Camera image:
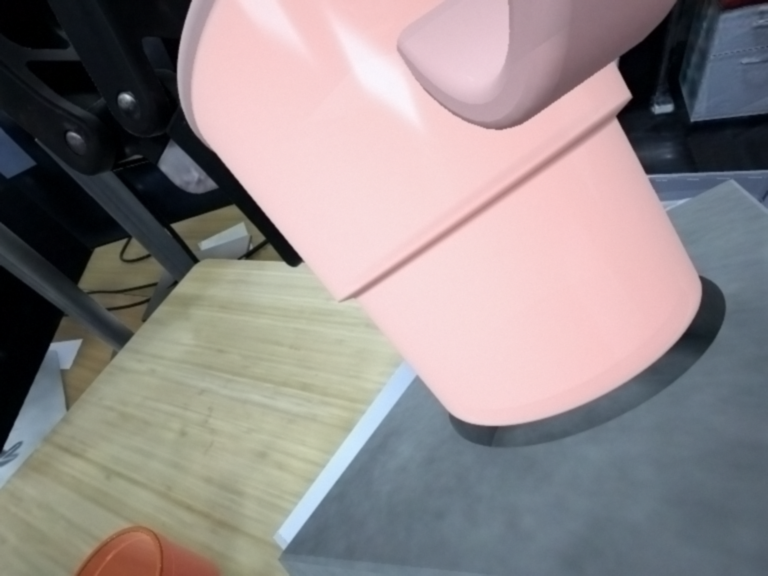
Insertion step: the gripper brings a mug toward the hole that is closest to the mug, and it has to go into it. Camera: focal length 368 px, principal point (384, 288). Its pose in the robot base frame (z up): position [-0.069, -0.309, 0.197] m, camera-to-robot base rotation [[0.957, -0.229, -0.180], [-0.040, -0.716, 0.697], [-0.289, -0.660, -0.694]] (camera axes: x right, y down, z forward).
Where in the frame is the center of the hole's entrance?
(559, 348)
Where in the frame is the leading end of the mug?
(554, 341)
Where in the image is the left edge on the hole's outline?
(448, 408)
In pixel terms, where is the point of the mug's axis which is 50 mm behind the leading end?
(399, 115)
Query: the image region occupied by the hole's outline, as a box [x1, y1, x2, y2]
[449, 271, 725, 447]
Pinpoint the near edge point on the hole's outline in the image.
(610, 420)
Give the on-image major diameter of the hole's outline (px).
301 px
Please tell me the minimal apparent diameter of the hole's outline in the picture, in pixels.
129 px
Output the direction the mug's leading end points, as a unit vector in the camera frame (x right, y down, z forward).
[0.58, 0.82, 0.05]
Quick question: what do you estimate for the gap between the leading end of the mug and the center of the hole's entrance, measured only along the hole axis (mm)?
2.8 mm
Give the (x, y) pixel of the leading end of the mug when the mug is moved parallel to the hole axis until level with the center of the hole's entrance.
(562, 354)
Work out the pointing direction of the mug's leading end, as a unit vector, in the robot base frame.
[0.35, -0.57, -0.74]
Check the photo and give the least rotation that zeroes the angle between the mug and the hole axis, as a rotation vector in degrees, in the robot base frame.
[0, 0, 0]
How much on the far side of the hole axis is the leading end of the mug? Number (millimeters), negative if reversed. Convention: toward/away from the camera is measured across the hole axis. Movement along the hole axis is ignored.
-2.7
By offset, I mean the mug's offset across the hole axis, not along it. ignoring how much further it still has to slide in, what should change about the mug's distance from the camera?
make it farther
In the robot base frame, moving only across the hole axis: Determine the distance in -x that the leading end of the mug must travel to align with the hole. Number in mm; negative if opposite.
-0.3
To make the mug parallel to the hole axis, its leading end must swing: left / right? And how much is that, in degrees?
Right, 1°
